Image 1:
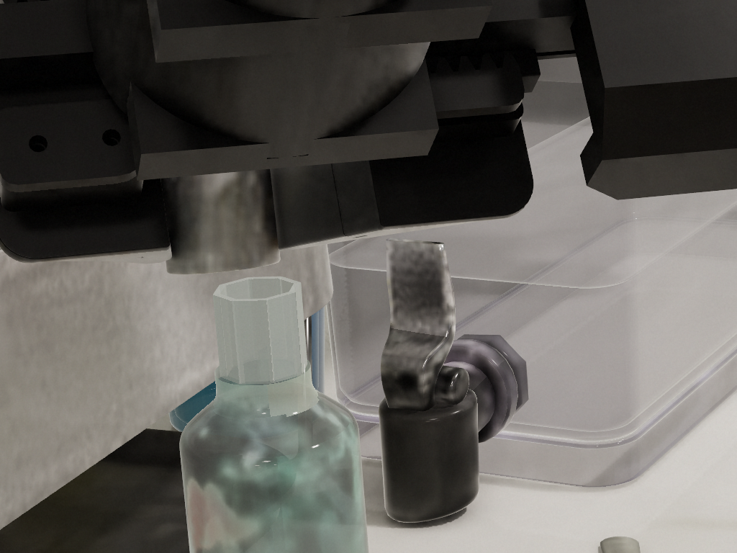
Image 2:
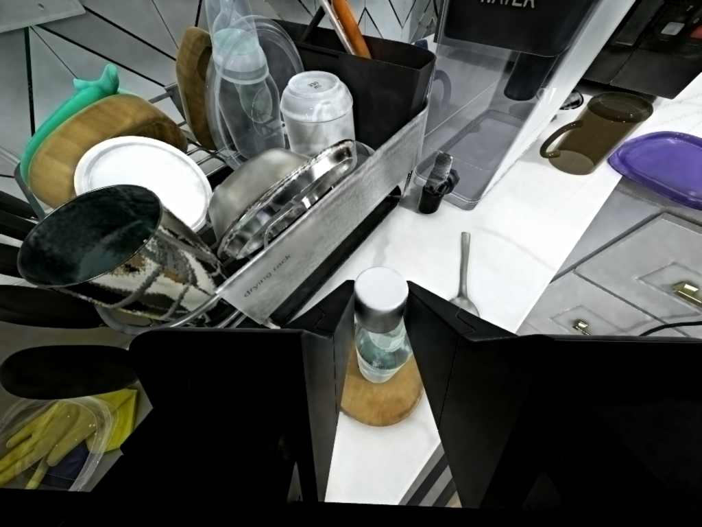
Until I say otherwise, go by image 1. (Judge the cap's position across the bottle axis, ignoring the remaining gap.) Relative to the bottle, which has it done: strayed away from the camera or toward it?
away
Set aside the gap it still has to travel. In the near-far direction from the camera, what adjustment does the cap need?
Move it nearer the camera.
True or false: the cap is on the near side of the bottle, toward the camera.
False
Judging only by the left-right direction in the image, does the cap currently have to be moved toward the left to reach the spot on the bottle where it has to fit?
No
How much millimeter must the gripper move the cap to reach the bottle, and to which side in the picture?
6.3 mm to the right
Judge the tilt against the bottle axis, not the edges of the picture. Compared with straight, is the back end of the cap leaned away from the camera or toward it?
Away from the camera
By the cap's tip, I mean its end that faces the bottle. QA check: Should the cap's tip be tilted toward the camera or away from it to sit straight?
The tip should be tilted 10° away from the camera.
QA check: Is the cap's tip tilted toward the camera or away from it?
The tip is tilted 10° toward the camera.
